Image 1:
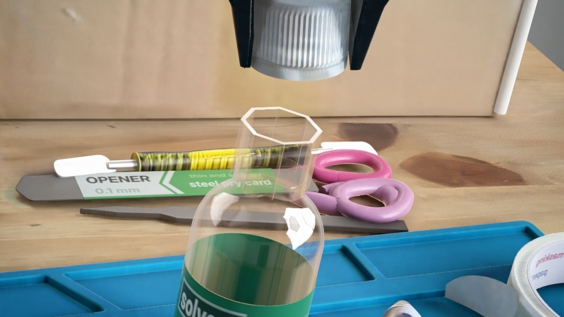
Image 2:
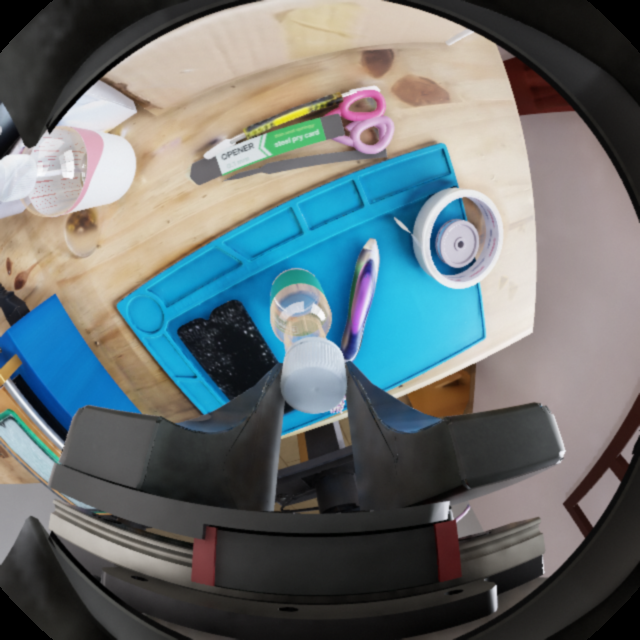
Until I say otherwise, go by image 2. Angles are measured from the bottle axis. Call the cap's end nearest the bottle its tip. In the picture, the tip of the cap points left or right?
right

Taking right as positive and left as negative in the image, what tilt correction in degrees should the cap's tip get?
-8°

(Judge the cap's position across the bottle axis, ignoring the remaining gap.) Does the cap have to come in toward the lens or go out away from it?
out

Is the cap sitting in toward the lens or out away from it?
in

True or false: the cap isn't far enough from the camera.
True

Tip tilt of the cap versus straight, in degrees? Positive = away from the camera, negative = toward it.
+3°

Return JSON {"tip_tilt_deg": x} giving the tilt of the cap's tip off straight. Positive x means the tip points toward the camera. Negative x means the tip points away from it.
{"tip_tilt_deg": -3}

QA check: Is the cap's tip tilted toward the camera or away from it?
The tip is tilted 3° away from the camera.

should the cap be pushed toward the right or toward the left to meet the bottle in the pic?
toward the left

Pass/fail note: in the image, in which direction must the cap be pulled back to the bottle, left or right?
Left
